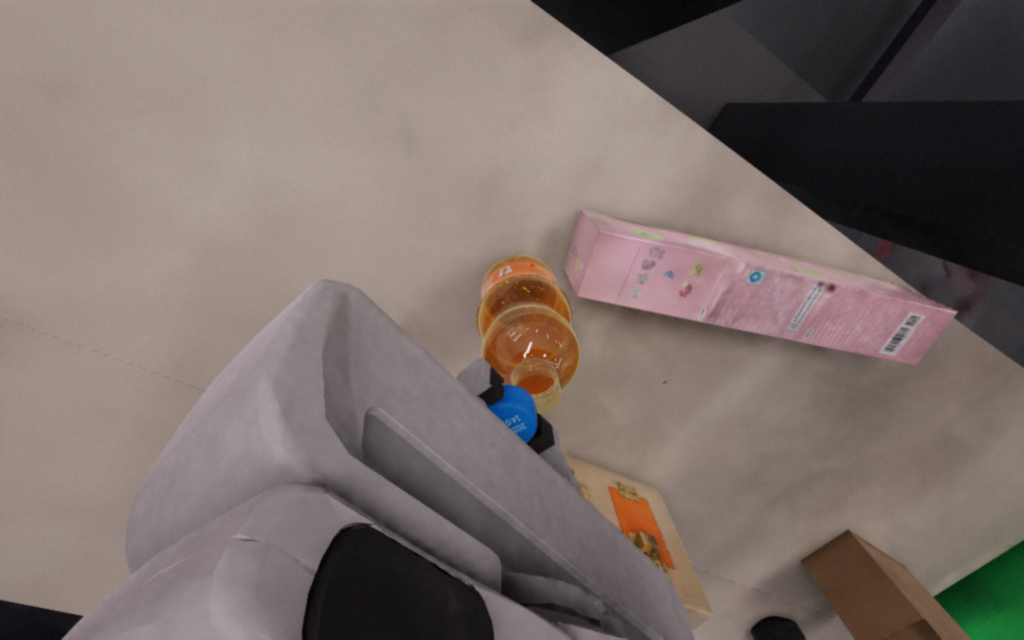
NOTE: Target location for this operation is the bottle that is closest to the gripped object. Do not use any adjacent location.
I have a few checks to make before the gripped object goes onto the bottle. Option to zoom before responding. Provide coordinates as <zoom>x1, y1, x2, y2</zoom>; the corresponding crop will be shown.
<zoom>430, 300, 620, 490</zoom>
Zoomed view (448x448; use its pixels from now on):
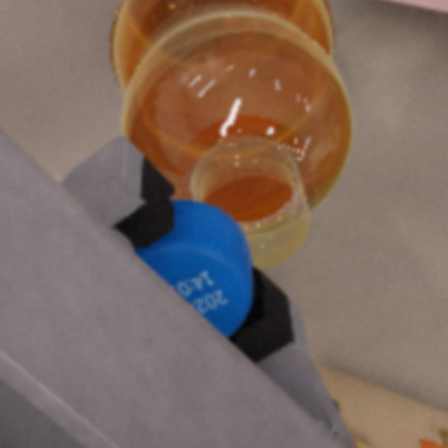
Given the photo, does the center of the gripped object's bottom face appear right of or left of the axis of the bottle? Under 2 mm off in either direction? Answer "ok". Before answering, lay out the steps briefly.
Leading end at [180, 255], bottle at [250, 208]
Gap along the axis ≈ 21.0 mm
Pushed straight on, it lands at [176, 195]
Its miss has a component of 71.0 px left
Scale that way ≈ 4.48 px/mm
Offset = 71.0 / 4.48 = 15.8 mm
Final answer: Left
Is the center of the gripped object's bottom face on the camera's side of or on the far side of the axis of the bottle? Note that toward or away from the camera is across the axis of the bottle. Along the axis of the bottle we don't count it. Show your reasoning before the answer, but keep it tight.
Leading end at [180, 255], bottle at [250, 208]
Gap along the axis ≈ 21.0 mm
Pushed straight on, it lands at [176, 195]
Its miss has a component of 21.7 px towards the camera
Scale that way ≈ 3.68 px/mm
Offset = 21.7 / 3.68 = 5.9 mm
Final answer: Camera's side
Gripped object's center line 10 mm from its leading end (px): [181, 287]
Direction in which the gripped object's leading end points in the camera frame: [-0.03, -0.44, 0.90]
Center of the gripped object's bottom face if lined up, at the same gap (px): [260, 268]
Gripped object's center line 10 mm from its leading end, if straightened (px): [182, 287]
